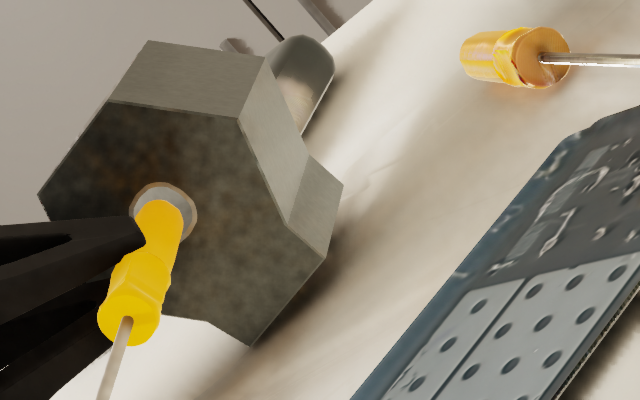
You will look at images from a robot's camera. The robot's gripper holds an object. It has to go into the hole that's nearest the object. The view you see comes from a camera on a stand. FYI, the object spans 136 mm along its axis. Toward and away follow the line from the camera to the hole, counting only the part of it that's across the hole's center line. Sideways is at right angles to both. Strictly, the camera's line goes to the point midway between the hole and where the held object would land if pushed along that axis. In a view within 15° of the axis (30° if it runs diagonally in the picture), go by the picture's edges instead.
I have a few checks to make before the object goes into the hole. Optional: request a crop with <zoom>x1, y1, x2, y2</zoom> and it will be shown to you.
<zoom>50, 150, 220, 320</zoom>
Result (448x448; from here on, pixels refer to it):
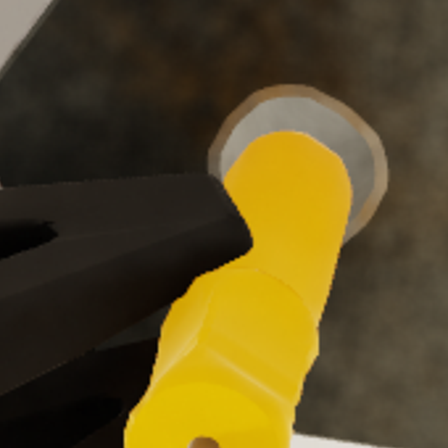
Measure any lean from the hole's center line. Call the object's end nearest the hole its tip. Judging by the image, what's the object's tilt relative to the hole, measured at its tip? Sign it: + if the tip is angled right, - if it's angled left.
-4°
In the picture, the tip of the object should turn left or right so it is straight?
right
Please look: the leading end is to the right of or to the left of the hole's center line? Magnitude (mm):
left, 0.1 mm
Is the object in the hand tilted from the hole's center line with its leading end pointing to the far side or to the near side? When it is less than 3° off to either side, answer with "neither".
neither
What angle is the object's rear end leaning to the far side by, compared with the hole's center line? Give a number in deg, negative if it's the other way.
1
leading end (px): (292, 179)
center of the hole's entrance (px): (297, 169)
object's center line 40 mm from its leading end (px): (226, 385)
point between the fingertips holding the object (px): (264, 282)
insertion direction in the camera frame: [0.10, -0.36, 0.93]
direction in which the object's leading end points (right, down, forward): [0.05, -0.41, 0.91]
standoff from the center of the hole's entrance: 1.8 mm
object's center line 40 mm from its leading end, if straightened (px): (201, 363)
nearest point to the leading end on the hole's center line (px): (293, 177)
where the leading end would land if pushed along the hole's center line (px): (296, 171)
